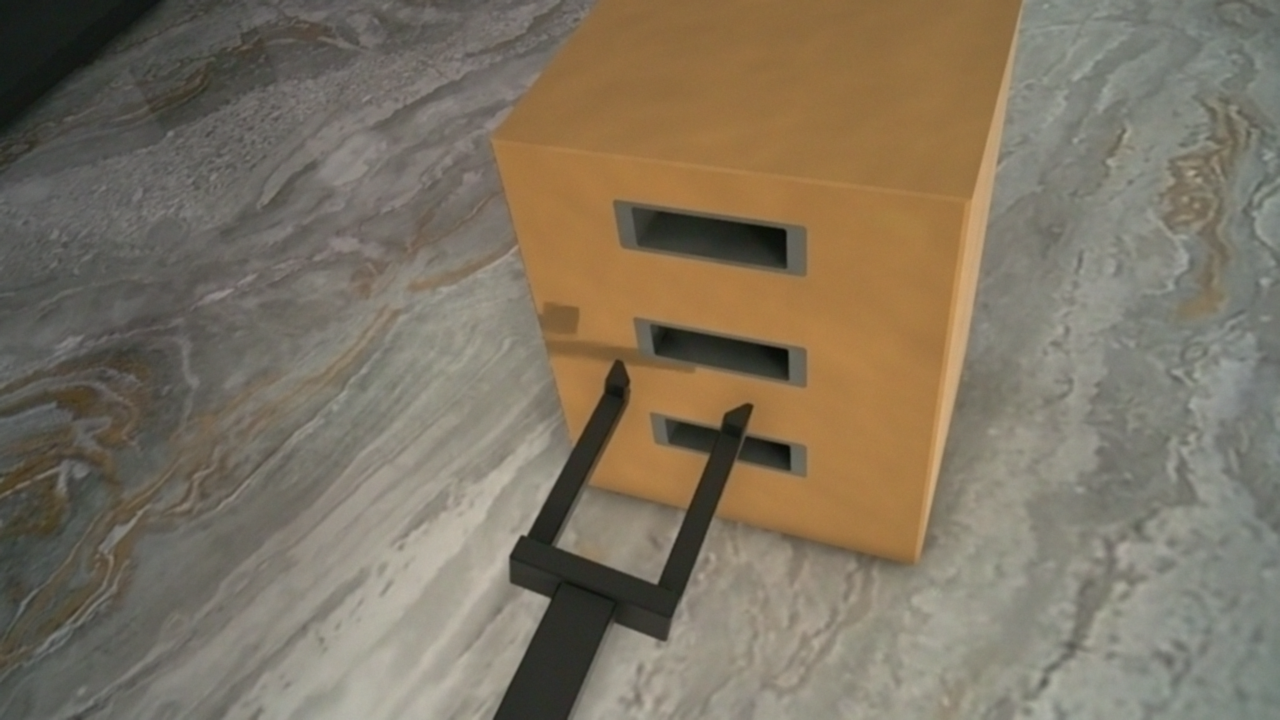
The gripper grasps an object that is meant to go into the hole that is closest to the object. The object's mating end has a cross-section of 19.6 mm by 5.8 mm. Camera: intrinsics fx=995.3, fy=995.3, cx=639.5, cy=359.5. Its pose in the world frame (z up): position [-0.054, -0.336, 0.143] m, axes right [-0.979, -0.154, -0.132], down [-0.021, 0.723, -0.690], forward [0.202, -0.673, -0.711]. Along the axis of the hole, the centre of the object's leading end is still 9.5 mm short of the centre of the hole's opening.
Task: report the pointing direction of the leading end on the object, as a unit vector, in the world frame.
[-0.19, -0.98, -0.06]
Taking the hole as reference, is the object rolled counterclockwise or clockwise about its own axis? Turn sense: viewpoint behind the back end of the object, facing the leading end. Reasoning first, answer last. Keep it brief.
Across its leading end, its midline runs from (614, 371) to (751, 417)
Matched to the hole, that would run from (615, 381) to (752, 407)
So it's rolled about 12° clockwise
Final answer: Clockwise
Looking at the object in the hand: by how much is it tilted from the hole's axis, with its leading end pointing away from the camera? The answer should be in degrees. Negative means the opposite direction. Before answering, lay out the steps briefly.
If it were straight, the object would be seen about 53° from end-on
It's seen about 49° from end-on
Its back end leans 53 - 49 = 4° toward the camera, so its leading end points away from the camera
Final answer: +4
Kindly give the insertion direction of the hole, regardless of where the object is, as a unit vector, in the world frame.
[-0.21, -0.98, 0.00]
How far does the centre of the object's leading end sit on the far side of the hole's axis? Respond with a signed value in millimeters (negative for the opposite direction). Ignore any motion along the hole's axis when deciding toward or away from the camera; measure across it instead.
0.0
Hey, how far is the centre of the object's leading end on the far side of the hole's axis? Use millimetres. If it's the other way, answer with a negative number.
0.0
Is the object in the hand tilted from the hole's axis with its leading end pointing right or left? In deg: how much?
0°
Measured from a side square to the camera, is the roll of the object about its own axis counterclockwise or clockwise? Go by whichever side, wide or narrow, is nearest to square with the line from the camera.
Counterclockwise
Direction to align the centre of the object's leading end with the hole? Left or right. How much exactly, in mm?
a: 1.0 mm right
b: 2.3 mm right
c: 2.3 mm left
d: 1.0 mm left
b
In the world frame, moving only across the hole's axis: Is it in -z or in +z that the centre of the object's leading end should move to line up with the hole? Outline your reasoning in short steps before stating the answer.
Move right ≈ 2.3 mm, along [-0.91, 0.20, -0.36]
Move away from the camera ≈ 0.0 mm, along [0.35, -0.08, -0.93]
z: 2.3 × -0.36 + 0.0 × -0.93 = -0.8 mm
Final answer: -z
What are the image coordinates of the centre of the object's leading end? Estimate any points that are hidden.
(682, 394)
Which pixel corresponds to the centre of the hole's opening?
(718, 352)
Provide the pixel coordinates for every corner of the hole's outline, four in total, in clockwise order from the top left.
(649, 323), (788, 348), (789, 381), (654, 355)
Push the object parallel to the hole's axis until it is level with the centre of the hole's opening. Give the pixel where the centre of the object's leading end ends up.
(704, 345)
